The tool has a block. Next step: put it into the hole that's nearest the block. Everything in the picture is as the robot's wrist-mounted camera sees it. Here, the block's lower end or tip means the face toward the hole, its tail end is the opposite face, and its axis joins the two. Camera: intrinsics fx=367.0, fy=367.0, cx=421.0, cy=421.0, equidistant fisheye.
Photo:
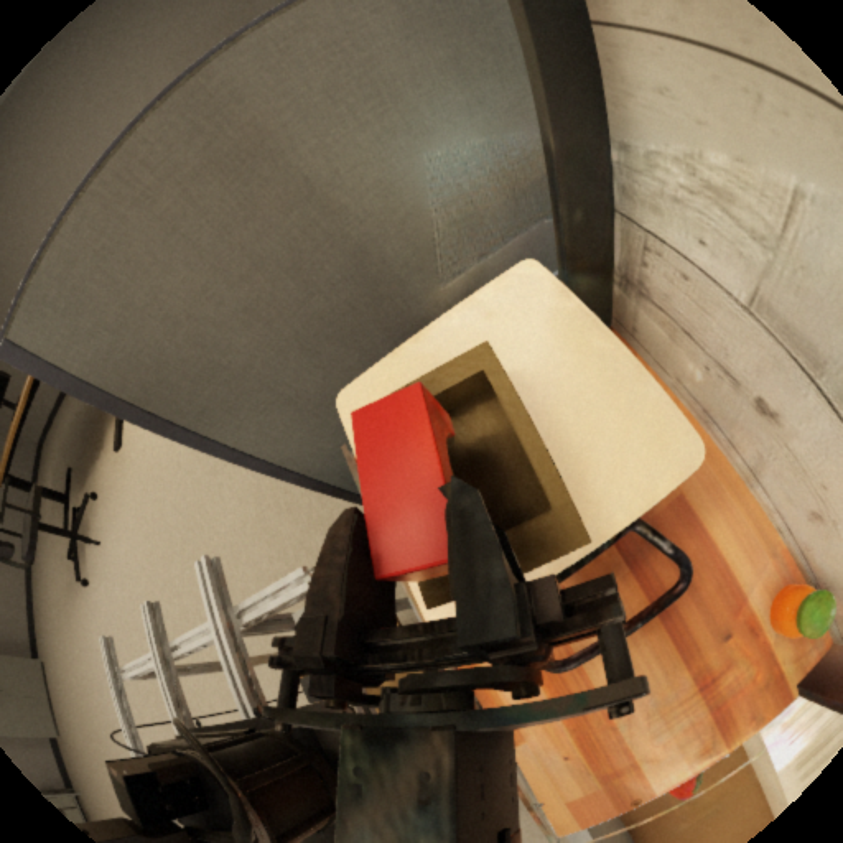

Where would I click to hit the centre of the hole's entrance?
(478, 452)
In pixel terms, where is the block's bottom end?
(434, 496)
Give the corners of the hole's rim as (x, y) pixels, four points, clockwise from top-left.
(416, 404), (483, 369), (552, 508), (471, 546)
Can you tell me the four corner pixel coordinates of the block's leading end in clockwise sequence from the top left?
(389, 440), (450, 415), (490, 563), (416, 582)
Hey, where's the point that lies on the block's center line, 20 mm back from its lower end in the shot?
(412, 483)
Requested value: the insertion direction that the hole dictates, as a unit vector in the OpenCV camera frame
[0.40, 0.35, 0.85]
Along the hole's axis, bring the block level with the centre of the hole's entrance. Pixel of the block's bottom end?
(438, 498)
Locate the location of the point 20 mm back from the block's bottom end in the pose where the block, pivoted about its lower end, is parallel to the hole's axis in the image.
(412, 486)
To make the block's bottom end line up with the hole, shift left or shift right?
Right
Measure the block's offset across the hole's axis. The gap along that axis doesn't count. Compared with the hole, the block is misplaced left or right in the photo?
Left
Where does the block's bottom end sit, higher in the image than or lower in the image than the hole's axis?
Lower
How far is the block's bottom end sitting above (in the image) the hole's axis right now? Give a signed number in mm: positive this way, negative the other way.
-16.7
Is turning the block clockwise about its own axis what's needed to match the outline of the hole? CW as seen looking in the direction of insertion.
No
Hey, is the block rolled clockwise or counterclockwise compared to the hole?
Clockwise
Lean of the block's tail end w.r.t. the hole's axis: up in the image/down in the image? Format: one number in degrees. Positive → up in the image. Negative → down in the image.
3
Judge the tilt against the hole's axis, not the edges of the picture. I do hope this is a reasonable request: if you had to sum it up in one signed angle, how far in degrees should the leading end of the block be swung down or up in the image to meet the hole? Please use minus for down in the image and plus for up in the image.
+3°
